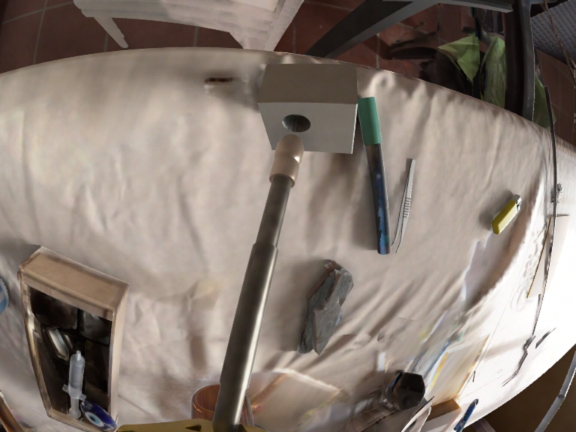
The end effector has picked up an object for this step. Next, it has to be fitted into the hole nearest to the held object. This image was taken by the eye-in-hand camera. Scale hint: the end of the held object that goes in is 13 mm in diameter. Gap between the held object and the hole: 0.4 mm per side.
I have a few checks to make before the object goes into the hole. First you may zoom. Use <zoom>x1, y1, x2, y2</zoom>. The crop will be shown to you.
<zoom>240, 100, 410, 270</zoom>
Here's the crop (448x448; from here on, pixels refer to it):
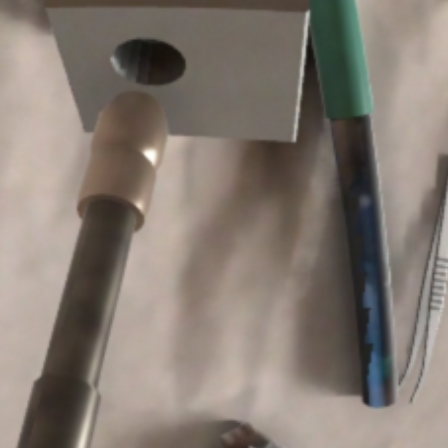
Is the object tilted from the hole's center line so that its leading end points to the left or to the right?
right
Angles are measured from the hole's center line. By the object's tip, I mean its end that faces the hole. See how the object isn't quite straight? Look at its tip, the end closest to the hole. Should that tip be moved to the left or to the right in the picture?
Left
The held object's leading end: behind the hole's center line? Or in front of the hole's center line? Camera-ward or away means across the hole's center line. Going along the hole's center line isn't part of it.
behind
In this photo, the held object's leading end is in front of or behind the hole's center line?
behind
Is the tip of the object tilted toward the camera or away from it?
away
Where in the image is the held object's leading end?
[138, 105]
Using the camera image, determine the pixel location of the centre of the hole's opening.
[148, 62]
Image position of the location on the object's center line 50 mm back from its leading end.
[78, 345]
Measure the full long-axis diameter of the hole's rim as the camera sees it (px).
75 px
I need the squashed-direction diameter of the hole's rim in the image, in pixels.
46 px
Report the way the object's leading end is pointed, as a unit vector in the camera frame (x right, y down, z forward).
[0.19, -0.87, 0.46]
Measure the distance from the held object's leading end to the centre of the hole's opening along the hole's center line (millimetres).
6 mm
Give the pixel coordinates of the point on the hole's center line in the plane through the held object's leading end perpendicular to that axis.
[144, 89]
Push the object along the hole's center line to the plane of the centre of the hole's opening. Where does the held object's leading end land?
[142, 79]
